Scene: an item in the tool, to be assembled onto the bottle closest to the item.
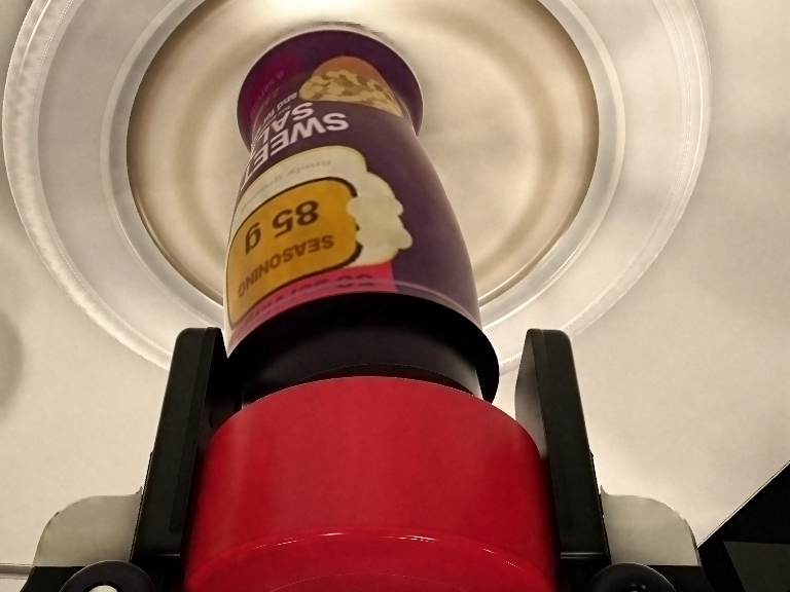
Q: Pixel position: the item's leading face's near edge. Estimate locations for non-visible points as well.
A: (361, 374)

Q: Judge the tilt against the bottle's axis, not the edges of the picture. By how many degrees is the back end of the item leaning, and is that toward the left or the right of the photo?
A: 6.7°, toward the left.

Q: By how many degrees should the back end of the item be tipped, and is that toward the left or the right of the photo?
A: 6.7°, toward the right.

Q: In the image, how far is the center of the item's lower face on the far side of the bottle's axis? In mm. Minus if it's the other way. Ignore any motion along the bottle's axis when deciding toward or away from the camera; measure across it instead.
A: -10.3

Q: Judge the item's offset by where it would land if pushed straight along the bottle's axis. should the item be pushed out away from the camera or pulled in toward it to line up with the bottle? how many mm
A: pushed out away from the camera, 10.3 mm

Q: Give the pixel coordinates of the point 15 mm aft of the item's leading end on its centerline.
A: (371, 573)

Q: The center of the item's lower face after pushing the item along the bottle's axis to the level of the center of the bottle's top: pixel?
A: (366, 408)

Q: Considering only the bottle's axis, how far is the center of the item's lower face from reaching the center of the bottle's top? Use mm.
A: 12.9 mm

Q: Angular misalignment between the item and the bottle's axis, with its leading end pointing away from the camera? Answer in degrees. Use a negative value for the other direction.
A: -2.6

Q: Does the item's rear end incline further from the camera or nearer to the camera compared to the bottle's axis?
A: further

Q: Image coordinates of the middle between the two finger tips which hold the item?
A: (375, 350)

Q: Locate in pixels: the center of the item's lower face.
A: (373, 476)

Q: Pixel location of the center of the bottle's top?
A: (366, 446)

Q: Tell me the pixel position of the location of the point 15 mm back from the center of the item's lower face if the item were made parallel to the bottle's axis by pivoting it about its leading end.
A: (384, 570)
